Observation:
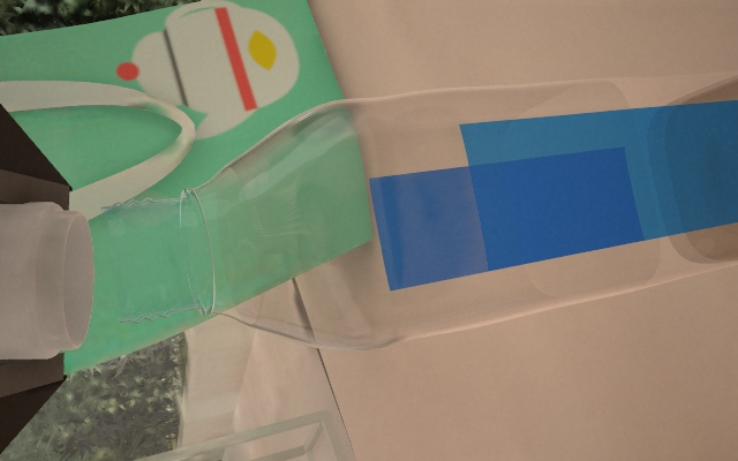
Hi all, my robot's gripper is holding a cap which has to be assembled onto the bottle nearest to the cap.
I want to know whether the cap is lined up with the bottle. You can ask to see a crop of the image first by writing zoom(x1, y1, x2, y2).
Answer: zoom(0, 150, 250, 400)
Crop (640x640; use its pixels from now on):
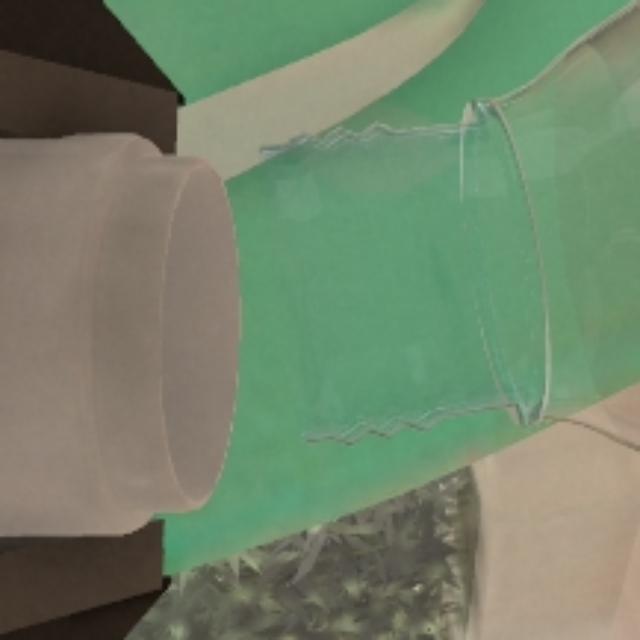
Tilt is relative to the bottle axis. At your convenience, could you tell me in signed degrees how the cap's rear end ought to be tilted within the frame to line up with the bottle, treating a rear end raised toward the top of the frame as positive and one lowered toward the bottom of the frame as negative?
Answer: -9°
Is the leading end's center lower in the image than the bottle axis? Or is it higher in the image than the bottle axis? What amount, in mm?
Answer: lower, 2.0 mm
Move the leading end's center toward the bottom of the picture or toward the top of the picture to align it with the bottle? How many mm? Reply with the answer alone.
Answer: up, 2.0 mm
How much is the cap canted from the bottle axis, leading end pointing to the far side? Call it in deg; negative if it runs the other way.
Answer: -13
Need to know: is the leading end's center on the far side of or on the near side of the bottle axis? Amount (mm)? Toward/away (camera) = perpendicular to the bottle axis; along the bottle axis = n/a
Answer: Hard to tell from this view: probably between 8.0 mm to the near side and 7.0 mm to the far side. I'd look again from closer, or from another side.
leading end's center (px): [203, 332]
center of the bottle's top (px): [308, 291]
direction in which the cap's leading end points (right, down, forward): [0.98, 0.00, 0.18]
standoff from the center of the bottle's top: 8.6 mm
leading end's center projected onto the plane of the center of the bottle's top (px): [312, 315]
